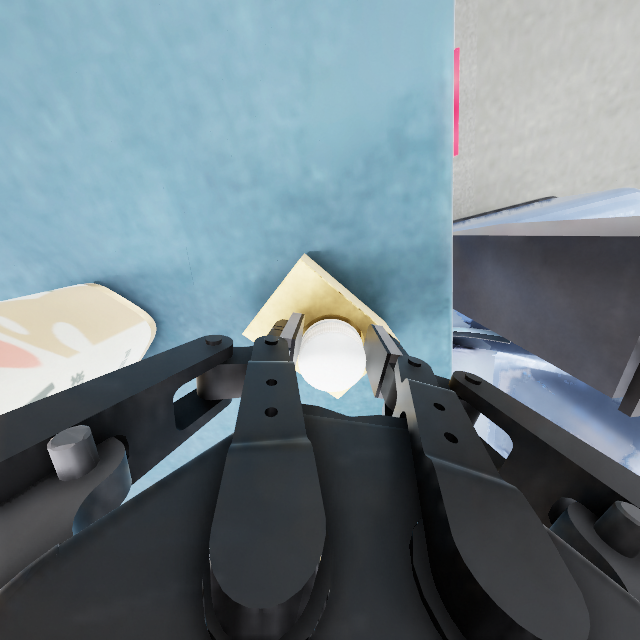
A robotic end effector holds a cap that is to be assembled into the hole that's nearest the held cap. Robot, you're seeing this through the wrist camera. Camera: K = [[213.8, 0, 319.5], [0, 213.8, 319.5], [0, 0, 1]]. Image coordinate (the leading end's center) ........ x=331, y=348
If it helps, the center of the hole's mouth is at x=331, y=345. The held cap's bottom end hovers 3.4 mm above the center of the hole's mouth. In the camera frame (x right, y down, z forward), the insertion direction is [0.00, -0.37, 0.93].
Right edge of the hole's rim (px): x=364, y=342
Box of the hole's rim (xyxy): [297, 314, 364, 373]
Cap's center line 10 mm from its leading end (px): x=331, y=356
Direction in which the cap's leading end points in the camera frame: [0.02, -0.29, 0.96]
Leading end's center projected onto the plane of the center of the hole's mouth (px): x=330, y=345
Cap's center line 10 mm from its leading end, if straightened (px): x=332, y=357
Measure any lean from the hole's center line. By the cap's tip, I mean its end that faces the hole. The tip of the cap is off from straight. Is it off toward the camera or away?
away
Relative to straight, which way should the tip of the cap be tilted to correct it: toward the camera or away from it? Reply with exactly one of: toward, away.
toward
